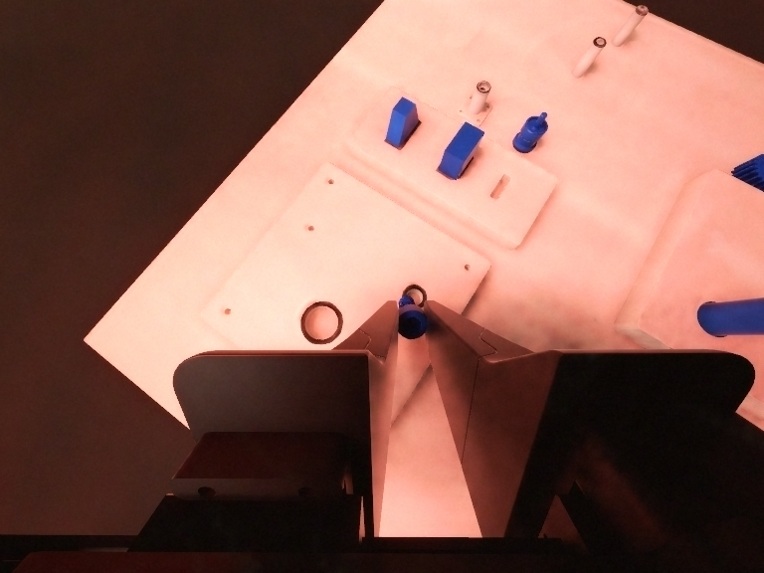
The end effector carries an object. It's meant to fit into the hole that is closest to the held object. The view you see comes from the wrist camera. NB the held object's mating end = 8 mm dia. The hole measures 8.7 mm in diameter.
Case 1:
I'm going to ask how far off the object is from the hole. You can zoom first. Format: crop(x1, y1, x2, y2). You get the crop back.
crop(360, 220, 460, 320)
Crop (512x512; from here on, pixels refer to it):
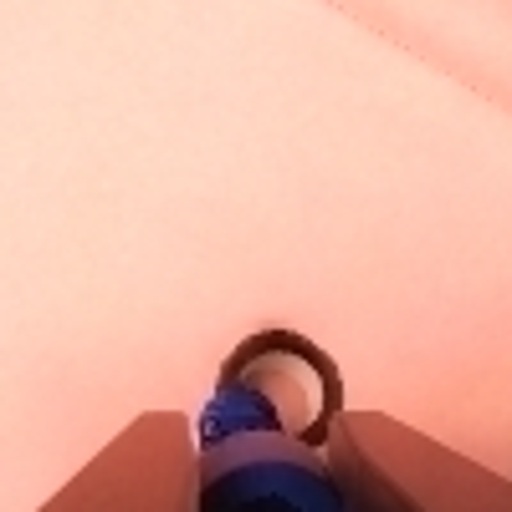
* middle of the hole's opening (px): (279, 393)
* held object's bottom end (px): (238, 424)
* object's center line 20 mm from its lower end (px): (258, 500)
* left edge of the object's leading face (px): (196, 424)
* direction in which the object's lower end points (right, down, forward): [0.01, -0.25, 0.97]

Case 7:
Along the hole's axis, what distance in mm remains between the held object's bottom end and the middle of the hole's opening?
Can't tell exactly from nearly end-on: about 0 to 11 mm. A look from the side would settle it.
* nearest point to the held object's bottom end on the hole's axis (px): (284, 386)
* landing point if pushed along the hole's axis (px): (234, 430)

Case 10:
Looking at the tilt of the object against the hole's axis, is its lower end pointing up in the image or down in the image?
up

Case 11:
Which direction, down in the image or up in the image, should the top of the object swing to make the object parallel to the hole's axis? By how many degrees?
up, 26°

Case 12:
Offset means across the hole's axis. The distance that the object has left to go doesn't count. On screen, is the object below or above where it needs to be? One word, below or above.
below

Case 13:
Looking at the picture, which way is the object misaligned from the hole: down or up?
Down

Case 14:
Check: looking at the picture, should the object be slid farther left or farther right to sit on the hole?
Farther right

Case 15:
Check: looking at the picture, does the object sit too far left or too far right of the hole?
Too far left
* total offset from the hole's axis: 6.0 mm
